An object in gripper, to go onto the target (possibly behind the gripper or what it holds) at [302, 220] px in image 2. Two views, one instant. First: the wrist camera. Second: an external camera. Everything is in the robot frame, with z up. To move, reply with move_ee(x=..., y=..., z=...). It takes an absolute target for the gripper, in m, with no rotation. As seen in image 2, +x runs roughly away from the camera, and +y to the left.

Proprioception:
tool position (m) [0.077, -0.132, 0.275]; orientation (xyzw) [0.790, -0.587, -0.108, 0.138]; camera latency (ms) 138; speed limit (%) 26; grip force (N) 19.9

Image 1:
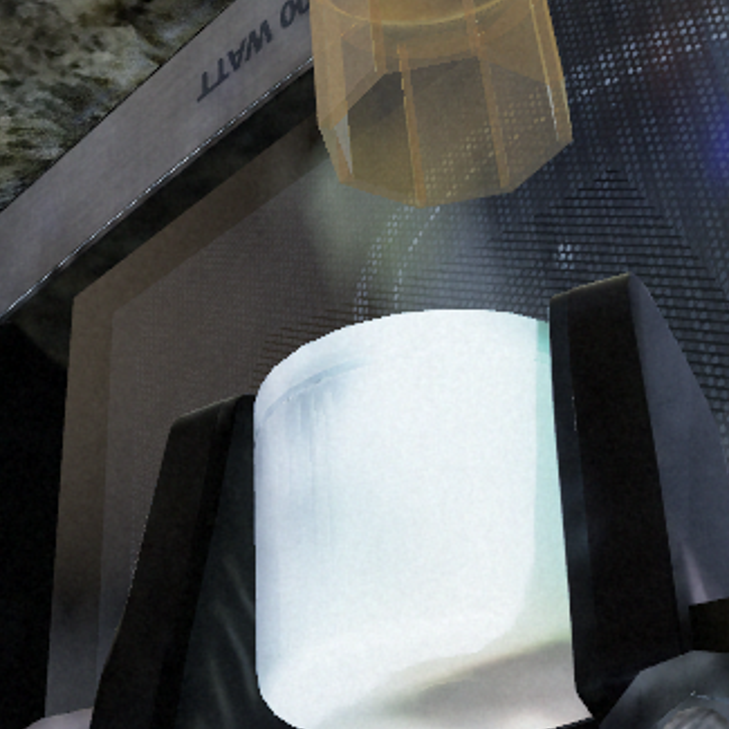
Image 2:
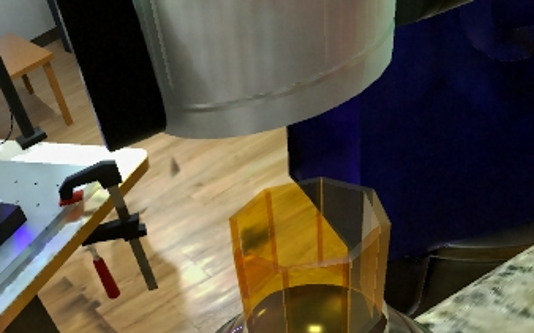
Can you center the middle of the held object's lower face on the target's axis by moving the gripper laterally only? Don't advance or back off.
move_ee(x=0.079, y=-0.137, z=0.275)
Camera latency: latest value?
138 ms
